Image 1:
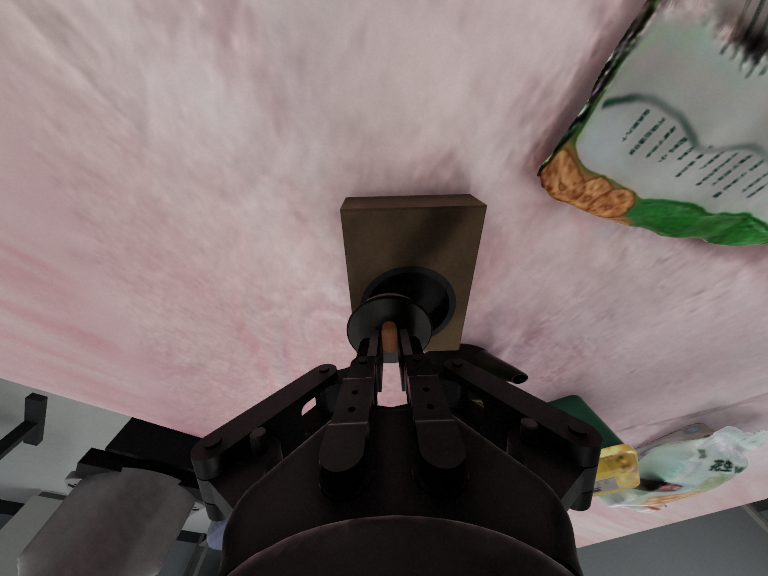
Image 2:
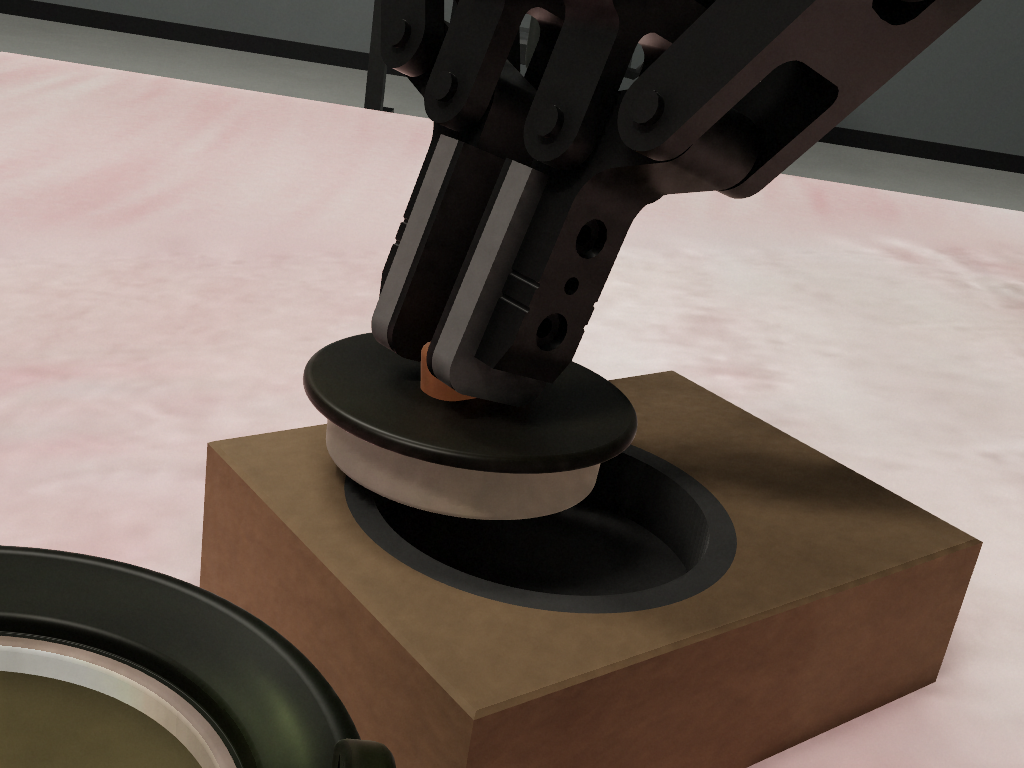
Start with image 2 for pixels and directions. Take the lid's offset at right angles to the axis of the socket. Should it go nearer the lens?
Yes
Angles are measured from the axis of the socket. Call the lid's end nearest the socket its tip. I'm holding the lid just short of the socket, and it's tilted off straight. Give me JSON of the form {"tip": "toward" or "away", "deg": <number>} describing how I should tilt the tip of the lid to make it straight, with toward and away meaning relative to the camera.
{"tip": "away", "deg": 2}
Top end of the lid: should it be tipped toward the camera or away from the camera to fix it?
toward
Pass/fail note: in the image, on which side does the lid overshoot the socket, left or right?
Left
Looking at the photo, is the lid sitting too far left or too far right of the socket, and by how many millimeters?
Too far left, 15.3 mm
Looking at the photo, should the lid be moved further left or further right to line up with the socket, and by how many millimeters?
Further right, 15.3 mm
